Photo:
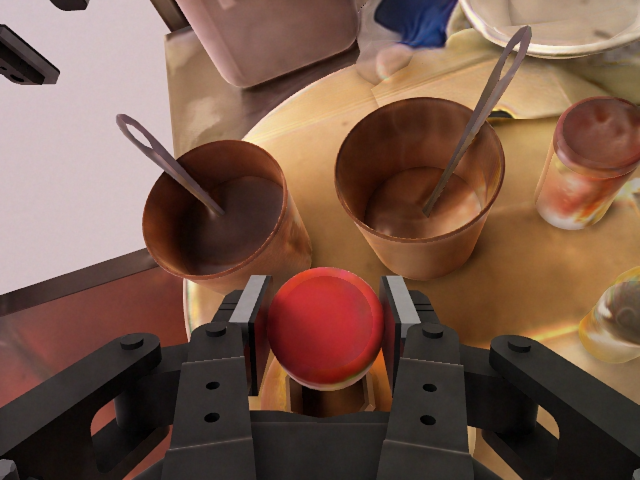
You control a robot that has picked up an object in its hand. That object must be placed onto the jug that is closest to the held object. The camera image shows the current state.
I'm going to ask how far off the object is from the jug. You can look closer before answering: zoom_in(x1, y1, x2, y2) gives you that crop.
zoom_in(240, 150, 570, 480)
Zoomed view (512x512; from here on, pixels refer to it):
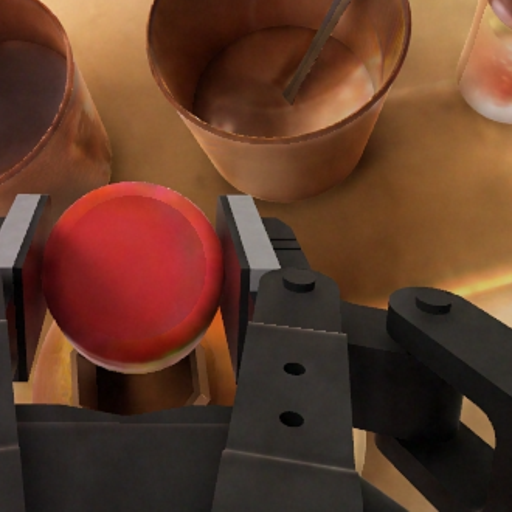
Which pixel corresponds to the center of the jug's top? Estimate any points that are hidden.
(133, 373)
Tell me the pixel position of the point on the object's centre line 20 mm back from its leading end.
(133, 267)
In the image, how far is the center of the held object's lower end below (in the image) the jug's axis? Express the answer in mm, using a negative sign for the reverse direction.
-17
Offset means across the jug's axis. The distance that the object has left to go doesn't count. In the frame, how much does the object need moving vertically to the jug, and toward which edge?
17 mm, toward the bottom edge
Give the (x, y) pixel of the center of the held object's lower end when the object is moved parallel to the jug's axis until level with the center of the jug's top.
(141, 295)
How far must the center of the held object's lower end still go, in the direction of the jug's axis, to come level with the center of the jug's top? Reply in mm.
Unclear from nearly end-on: probably 0 to 13 mm. A side view would settle it.
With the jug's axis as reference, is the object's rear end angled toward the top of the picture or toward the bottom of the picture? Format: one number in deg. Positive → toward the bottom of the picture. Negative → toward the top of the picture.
+0.7
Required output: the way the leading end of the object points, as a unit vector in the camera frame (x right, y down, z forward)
[0.02, 0.39, 0.92]
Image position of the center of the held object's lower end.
(134, 288)
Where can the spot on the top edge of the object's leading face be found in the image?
(133, 209)
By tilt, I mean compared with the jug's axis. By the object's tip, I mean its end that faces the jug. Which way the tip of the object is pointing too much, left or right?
It points too much to the left.
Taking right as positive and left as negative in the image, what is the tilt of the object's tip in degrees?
-12.5°
